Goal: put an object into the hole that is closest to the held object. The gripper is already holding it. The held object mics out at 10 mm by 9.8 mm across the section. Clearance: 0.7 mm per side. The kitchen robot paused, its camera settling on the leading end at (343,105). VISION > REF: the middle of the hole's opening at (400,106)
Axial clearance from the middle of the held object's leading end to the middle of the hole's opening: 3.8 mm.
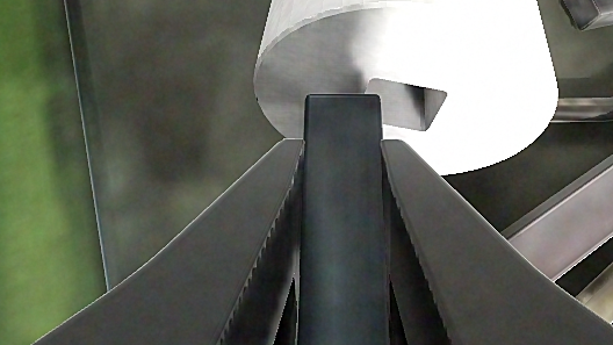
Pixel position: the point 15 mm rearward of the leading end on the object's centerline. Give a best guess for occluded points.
(343,231)

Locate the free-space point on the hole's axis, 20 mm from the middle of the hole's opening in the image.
(399,258)

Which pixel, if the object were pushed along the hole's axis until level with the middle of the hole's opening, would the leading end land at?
(345,80)

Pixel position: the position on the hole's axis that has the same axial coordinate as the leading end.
(400,130)

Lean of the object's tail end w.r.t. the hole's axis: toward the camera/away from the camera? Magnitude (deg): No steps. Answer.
away, 12.9°

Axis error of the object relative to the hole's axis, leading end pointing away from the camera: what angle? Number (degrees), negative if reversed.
-12.9

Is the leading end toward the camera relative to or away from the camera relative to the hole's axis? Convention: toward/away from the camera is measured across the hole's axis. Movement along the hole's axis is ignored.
toward

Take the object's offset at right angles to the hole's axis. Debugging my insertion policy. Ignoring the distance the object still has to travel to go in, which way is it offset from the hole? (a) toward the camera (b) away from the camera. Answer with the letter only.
a

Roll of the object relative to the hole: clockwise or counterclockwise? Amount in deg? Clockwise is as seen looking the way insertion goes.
counterclockwise, 10.1°

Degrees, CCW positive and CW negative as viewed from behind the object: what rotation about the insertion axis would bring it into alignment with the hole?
-10.1°

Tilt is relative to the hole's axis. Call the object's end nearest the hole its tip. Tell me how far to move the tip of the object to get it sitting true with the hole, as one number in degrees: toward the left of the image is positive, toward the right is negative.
-5.0°

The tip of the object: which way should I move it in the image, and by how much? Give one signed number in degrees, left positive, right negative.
-5.0°
